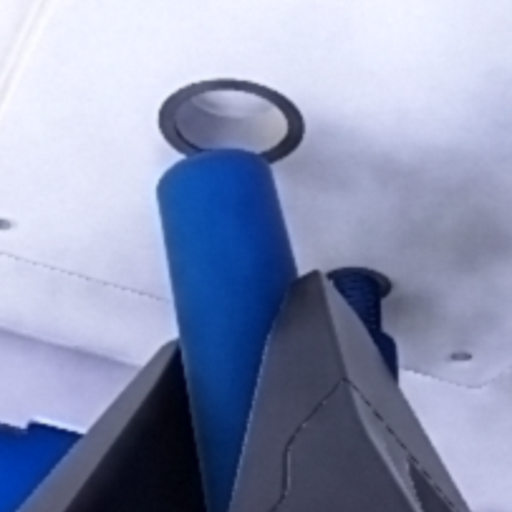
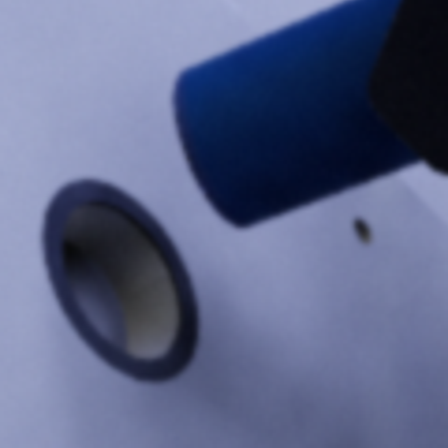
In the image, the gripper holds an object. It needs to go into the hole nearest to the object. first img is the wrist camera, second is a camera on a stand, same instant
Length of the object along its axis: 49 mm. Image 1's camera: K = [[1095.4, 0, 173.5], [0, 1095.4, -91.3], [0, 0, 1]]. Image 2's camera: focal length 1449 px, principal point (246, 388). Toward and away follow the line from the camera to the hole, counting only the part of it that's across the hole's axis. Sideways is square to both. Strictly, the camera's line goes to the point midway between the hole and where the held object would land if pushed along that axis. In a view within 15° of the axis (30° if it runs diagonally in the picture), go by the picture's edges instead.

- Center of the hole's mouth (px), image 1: (230, 126)
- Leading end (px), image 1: (213, 181)
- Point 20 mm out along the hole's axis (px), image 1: (222, 245)
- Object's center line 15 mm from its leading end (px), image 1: (234, 281)
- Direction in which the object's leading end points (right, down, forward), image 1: [-0.15, -0.66, 0.74]
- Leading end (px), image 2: (211, 151)
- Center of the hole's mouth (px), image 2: (124, 279)
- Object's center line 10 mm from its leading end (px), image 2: (305, 113)
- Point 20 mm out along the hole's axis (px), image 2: (277, 195)
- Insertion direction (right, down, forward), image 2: [-0.76, 0.35, 0.55]
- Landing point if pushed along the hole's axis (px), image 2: (104, 214)
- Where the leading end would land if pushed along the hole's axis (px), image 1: (220, 96)
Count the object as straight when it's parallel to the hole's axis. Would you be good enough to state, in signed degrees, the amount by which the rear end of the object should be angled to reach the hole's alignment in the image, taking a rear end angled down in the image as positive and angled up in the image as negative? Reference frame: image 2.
-8°
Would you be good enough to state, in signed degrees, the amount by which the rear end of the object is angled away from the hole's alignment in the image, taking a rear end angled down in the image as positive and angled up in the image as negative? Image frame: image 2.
+8°
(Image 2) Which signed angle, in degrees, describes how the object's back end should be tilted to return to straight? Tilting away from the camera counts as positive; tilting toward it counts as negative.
-12°
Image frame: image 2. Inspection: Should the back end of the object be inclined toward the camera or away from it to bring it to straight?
The back end should be inclined 12° toward the camera.
